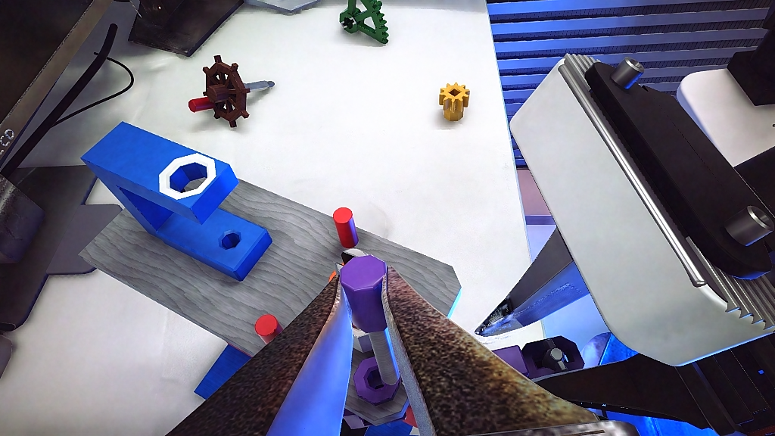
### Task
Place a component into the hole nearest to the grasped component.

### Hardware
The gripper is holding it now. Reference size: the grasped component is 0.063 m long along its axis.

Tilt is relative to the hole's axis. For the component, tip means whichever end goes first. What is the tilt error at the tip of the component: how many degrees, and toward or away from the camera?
14° toward the camera
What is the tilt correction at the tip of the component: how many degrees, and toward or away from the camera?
14° away from the camera
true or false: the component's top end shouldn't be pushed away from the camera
true
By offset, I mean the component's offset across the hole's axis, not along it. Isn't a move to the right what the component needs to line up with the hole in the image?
No
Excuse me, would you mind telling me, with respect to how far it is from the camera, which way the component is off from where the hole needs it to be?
Too near the camera
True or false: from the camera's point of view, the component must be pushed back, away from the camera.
True
